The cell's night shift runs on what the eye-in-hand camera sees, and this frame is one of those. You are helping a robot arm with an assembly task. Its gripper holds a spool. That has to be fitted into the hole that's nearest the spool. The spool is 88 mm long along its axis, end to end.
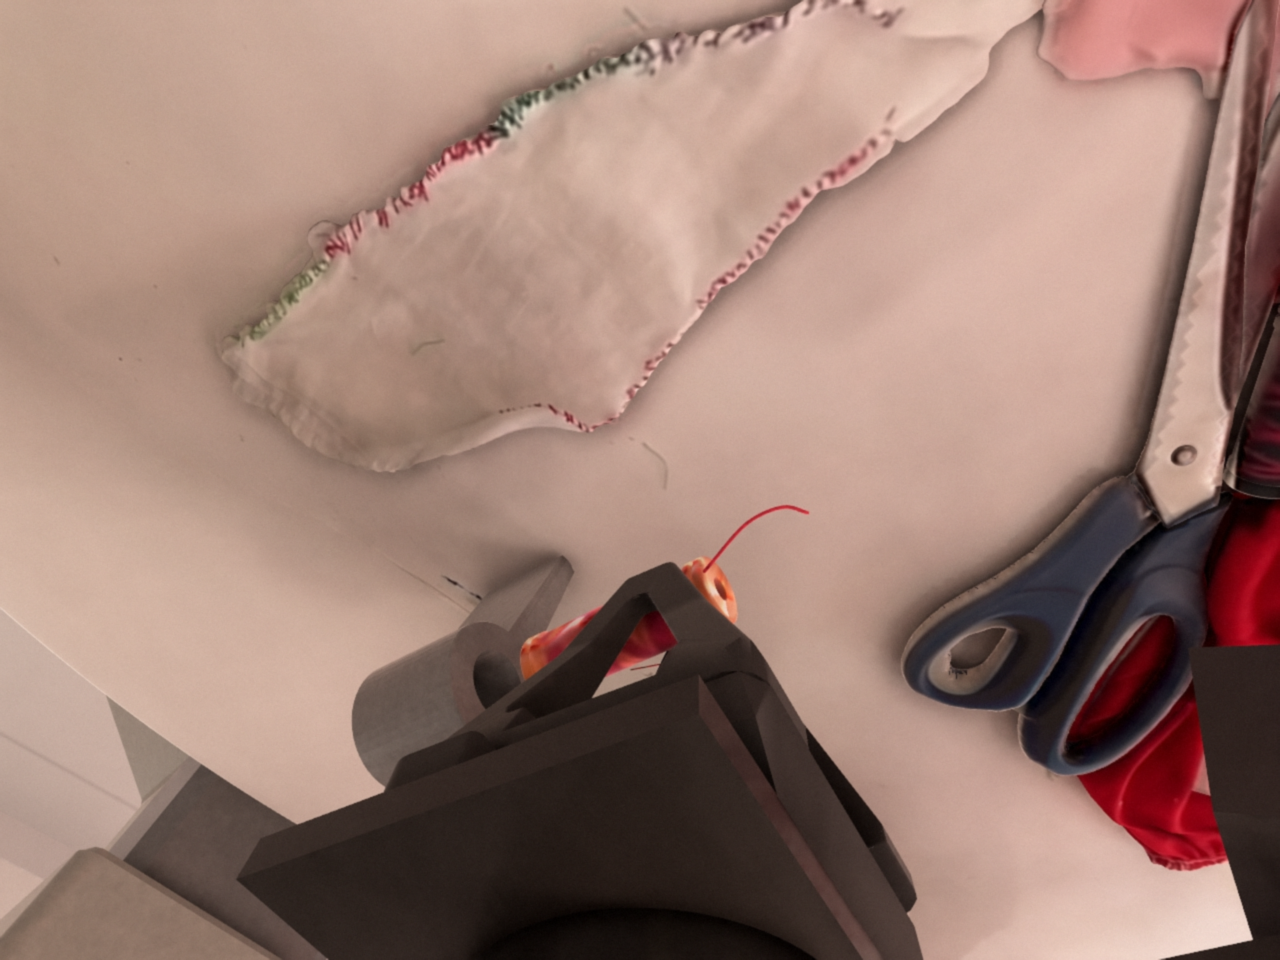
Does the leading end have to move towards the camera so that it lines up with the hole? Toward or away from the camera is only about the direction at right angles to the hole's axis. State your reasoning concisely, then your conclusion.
Leading end at (539, 670), hole at (499, 685)
Gap along the axis ≈ 12.1 mm
Pushed straight in, it lands at (507, 684)
Its miss has a component of 8.3 px away from the camera
Scale that way ≈ 2.2 px/mm
Offset = 8.3 / 2.2 = 3.8 mm
So: yes
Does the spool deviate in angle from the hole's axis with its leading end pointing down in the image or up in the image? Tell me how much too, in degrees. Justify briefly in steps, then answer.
Leading end at (539, 670)
50 mm back along its center line: (688, 602)
If it were straight, that would be at (689, 604)
The difference has a component of 2.1 px up in the image
At about 3.92 px/mm, that's 2.1 / 3.92 = 0.5 mm
Its tail end leans asin(0.5 / 50) = 1° that way, so its leading end points down in the image
So: 1° down
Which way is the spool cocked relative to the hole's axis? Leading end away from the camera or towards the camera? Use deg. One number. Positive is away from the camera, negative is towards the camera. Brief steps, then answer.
If it were straight, the spool would be seen about 55° from end-on
It's seen about 56° from end-on
Its tail end leans 56 - 55 = 1° away from the camera, so its leading end points towards the camera
So: -1
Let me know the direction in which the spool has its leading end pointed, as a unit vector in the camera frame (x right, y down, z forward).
[-0.82, 0.44, 0.36]
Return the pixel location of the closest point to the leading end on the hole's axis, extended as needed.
(531, 670)
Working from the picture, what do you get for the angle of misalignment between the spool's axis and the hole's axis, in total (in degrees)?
1
